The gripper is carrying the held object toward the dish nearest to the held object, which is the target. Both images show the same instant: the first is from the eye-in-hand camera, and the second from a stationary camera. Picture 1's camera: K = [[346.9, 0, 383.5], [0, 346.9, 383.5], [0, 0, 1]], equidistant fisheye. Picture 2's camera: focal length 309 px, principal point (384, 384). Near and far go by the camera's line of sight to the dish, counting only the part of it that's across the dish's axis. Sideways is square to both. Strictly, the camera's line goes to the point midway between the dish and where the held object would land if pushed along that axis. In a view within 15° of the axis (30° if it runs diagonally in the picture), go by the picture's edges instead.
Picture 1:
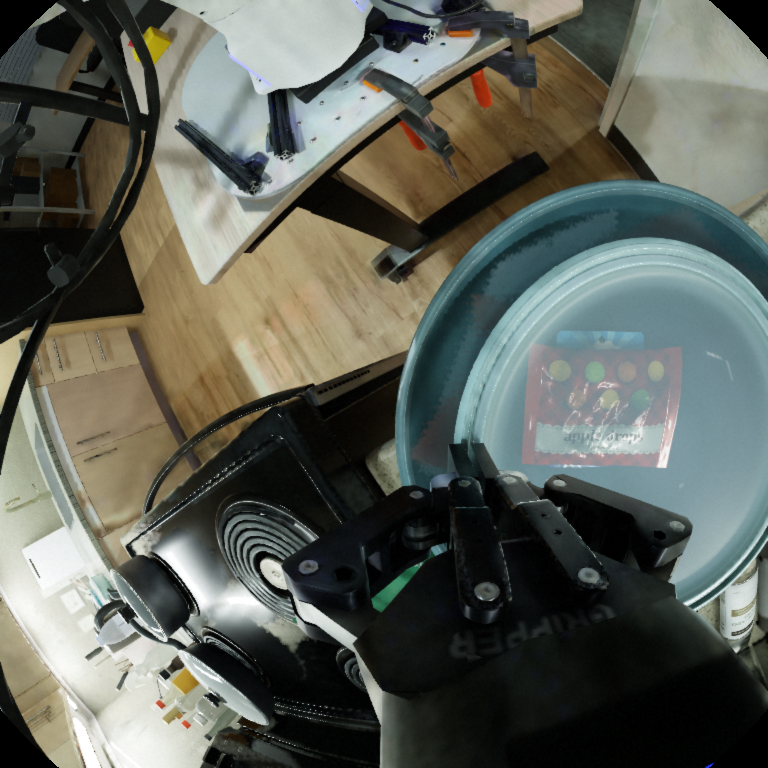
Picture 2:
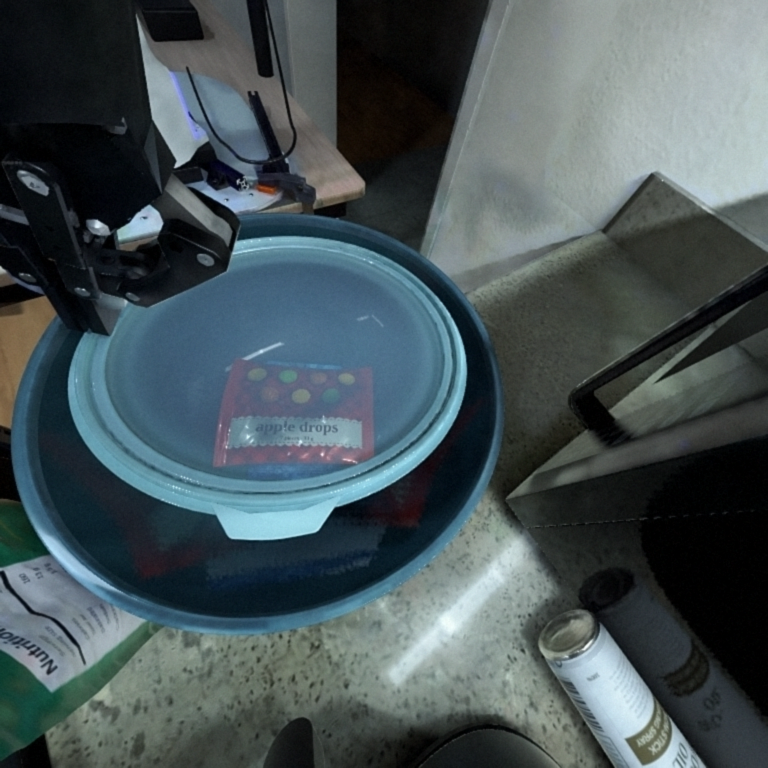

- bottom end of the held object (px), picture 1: (653, 462)
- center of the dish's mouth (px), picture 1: (644, 451)
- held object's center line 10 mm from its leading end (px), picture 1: (659, 467)
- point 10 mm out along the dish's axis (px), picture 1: (650, 458)
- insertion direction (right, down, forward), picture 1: [0.37, -0.20, 0.91]
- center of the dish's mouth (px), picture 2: (293, 357)
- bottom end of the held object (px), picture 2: (290, 344)
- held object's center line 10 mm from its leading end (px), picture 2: (289, 333)
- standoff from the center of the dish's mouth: 15.0 mm
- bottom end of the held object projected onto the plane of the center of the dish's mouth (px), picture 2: (293, 357)
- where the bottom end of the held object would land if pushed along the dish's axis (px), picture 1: (644, 451)
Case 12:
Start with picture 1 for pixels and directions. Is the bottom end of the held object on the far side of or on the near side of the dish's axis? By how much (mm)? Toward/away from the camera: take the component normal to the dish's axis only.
far side, 0.2 mm
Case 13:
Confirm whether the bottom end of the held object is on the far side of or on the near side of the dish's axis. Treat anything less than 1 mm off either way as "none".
none
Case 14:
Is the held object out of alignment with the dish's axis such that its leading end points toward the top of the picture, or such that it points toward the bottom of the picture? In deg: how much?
down, 8.0 degrees
